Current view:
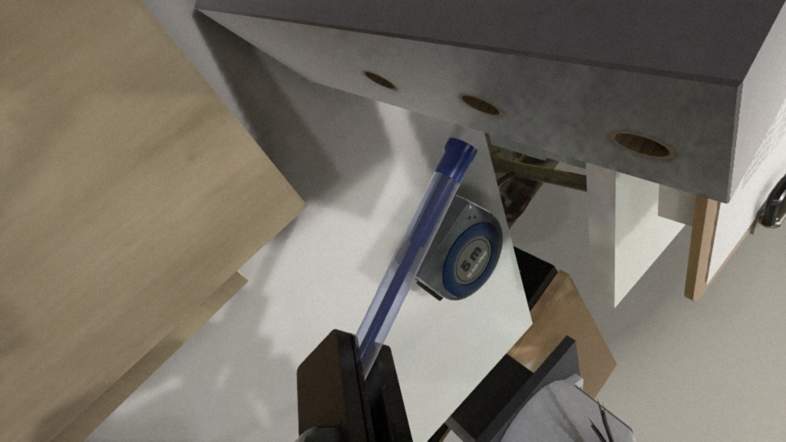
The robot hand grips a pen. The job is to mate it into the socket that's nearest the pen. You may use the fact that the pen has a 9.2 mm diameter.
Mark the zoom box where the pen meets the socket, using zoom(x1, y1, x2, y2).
zoom(330, 40, 540, 250)
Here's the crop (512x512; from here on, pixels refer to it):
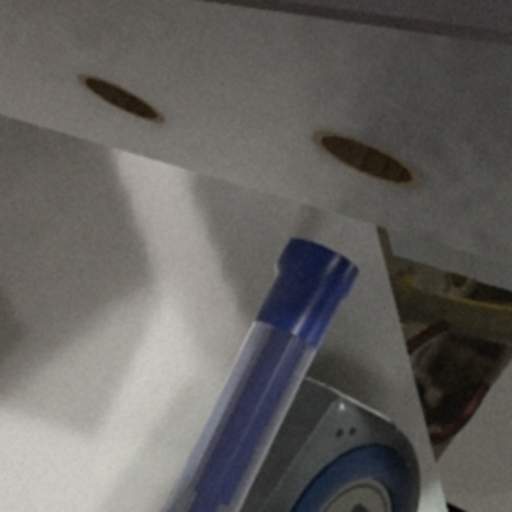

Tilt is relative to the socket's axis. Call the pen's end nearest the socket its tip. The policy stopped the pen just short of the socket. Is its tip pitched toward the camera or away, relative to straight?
Its tip is pitched away from the camera.

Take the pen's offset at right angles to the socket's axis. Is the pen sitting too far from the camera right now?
Yes

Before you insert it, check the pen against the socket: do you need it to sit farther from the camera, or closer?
Closer
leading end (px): (323,256)
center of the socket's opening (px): (366,159)
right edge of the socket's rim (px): (412,180)
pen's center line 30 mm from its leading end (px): (207,496)
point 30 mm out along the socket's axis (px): (245,413)

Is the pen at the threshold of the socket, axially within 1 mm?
no
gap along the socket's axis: 10.4 mm
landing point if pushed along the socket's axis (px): (364,171)
